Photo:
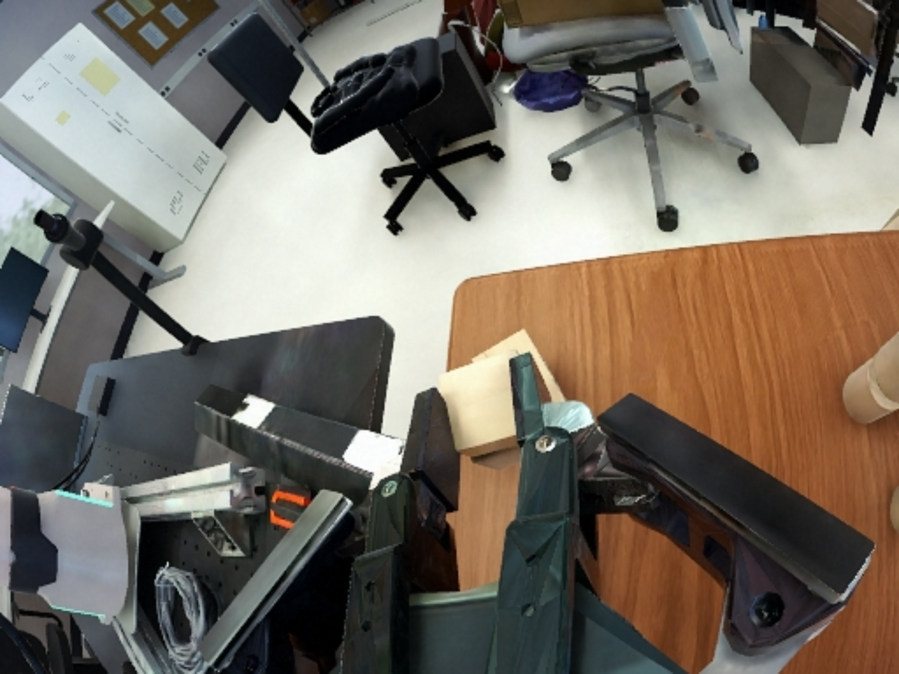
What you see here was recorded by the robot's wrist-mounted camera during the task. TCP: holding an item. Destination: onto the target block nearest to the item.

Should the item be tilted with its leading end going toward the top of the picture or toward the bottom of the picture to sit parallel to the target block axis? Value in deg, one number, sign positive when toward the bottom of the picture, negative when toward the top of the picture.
0

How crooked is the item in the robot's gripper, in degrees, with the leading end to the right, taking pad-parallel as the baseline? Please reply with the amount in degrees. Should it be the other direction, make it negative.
0

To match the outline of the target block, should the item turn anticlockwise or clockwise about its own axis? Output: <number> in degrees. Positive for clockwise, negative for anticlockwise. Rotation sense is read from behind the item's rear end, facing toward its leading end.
-4

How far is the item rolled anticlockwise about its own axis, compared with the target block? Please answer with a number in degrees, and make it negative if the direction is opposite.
-4
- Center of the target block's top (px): [496, 411]
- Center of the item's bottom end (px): [497, 410]
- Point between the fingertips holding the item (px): [483, 394]
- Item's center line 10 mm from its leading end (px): [488, 403]
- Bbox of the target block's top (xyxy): [450, 359, 548, 464]
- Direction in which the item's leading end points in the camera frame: [0.41, 0.40, 0.82]
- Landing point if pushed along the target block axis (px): [497, 410]
